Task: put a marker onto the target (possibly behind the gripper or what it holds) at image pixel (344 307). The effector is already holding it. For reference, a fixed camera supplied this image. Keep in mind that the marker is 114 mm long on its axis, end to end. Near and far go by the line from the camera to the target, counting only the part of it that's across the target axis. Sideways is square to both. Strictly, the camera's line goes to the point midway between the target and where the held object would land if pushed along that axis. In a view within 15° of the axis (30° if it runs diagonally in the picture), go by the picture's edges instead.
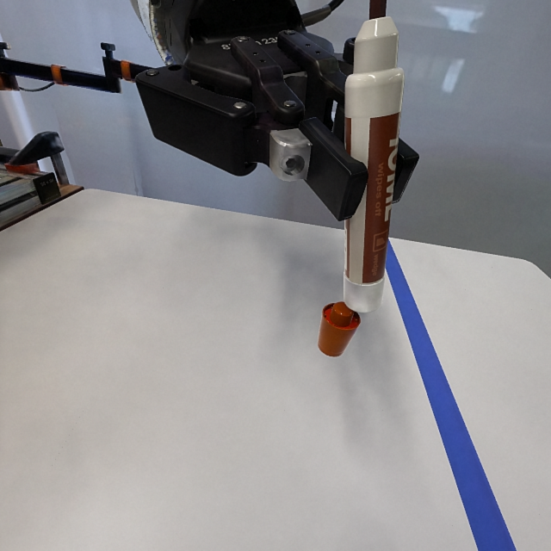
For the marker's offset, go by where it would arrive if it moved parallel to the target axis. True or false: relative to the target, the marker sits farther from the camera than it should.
True

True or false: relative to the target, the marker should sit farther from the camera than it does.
False

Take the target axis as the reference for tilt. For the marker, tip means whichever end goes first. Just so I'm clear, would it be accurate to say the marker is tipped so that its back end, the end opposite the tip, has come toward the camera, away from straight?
Yes

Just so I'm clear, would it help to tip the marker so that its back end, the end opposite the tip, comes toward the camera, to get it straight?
No

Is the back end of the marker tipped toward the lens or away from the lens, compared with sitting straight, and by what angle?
Toward the lens, 6.8°

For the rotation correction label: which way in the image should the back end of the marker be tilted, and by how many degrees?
Right, 13.1°

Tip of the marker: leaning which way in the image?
Right

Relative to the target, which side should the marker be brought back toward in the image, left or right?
Left
